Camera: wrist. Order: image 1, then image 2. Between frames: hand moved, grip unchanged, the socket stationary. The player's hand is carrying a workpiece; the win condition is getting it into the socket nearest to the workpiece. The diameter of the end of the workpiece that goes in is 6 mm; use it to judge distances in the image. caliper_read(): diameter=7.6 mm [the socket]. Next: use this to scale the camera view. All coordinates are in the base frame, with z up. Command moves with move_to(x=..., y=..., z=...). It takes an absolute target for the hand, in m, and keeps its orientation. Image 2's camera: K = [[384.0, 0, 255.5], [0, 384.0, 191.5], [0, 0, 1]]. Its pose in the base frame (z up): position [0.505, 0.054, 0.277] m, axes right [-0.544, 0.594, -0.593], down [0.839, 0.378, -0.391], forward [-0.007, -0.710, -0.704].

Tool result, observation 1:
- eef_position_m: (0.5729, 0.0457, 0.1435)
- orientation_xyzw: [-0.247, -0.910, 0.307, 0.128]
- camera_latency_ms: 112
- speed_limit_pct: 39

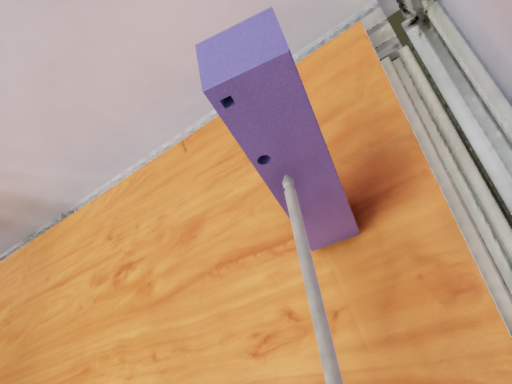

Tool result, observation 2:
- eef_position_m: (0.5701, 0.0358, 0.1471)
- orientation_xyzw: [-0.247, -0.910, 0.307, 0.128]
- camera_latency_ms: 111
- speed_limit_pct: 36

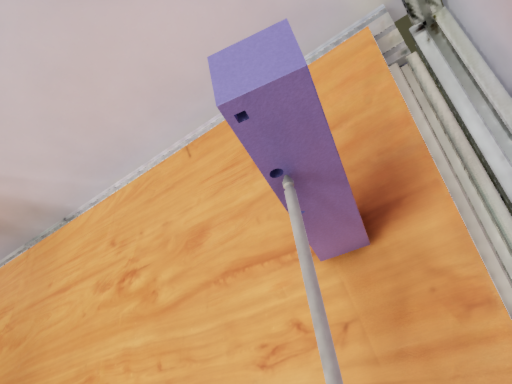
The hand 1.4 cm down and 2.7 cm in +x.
move_to(x=0.5971, y=0.0358, z=0.1331)
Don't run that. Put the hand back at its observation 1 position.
move_to(x=0.5729, y=0.0457, z=0.1435)
